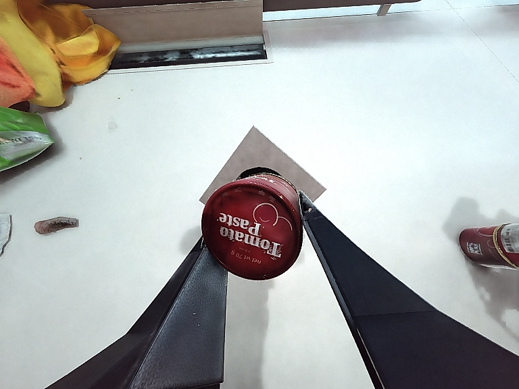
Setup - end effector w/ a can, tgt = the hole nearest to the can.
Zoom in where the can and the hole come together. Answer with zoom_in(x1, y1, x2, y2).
zoom_in(200, 120, 360, 280)
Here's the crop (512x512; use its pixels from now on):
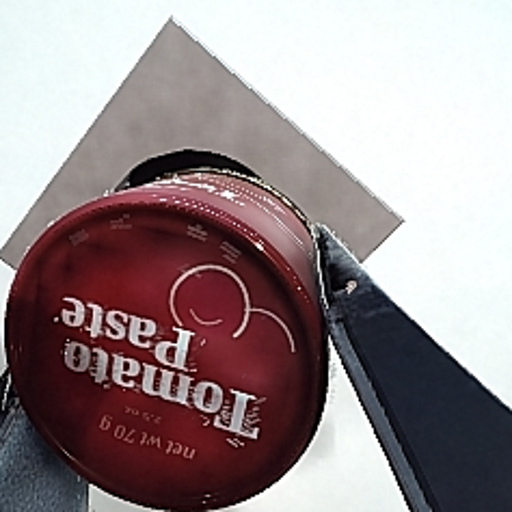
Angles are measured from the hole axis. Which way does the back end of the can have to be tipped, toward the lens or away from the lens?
Away from the lens
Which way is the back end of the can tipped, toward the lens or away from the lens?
Toward the lens
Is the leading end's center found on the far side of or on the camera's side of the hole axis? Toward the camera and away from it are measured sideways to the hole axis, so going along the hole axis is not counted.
Camera's side
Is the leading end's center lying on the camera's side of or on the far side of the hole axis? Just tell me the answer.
Camera's side
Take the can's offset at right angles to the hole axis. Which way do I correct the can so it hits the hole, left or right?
left
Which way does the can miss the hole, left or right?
right
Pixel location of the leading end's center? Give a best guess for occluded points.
(207, 289)
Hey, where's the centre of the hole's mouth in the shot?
(194, 243)
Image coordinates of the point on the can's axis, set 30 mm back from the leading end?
(166, 342)
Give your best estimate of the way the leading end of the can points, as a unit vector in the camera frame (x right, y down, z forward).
[0.26, -0.20, 0.95]
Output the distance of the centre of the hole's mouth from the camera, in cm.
14.8 cm
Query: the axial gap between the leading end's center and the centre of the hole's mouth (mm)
39 mm
